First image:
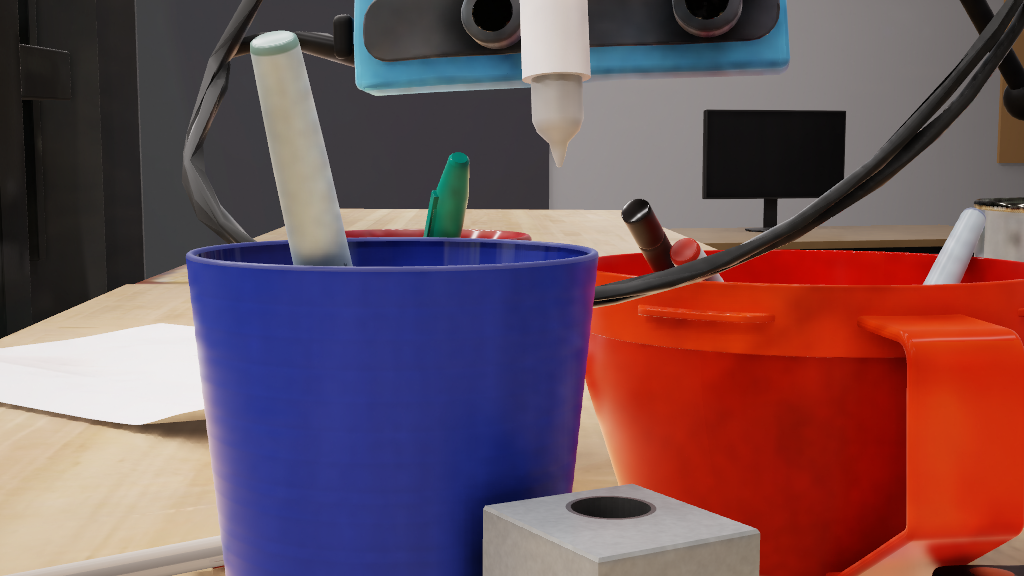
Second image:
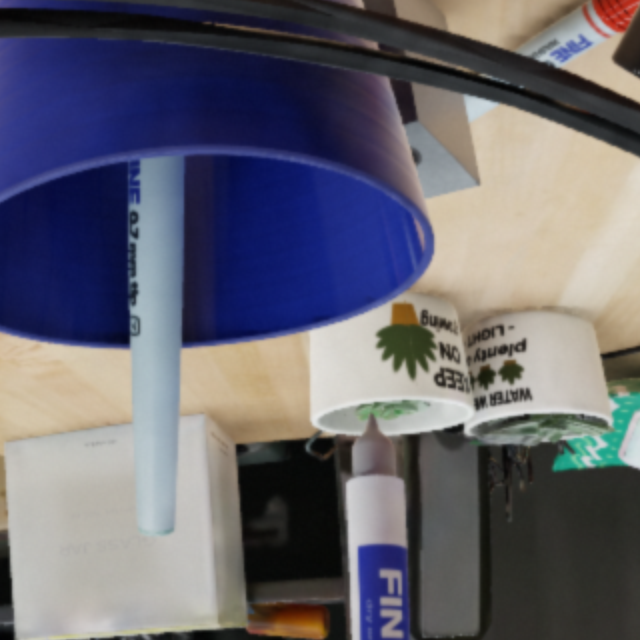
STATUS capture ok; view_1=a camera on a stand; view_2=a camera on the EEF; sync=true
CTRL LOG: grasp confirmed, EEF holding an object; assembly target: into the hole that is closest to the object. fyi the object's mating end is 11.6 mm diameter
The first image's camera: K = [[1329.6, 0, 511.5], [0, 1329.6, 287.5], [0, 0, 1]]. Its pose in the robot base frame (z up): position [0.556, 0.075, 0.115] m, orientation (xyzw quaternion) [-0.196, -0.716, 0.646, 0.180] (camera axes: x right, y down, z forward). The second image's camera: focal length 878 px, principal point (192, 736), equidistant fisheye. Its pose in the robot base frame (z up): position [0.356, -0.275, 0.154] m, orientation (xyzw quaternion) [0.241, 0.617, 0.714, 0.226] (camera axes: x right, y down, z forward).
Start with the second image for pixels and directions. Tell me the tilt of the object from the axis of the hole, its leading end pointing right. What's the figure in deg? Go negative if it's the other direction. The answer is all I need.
2
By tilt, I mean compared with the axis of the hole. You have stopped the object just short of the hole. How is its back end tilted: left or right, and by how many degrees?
Left, 2°
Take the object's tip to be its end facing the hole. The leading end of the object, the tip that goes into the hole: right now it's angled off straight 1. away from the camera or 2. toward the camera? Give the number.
1
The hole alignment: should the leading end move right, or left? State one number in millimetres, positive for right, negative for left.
9.4
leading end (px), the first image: (559, 166)
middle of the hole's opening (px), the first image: (610, 507)
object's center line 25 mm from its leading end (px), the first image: (553, 20)
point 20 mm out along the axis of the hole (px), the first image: (612, 393)
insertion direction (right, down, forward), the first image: [-0.01, 0.99, 0.10]
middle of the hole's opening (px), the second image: (385, 160)
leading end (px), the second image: (371, 413)
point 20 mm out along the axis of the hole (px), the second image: (397, 239)
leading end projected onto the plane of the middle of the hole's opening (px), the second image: (342, 162)
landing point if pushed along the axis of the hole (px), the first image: (556, 507)
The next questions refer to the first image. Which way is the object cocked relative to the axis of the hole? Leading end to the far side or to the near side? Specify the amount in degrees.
near side, 7 degrees
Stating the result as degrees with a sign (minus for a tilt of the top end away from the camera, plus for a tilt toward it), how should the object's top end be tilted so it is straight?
+7°
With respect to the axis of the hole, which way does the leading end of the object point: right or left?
right
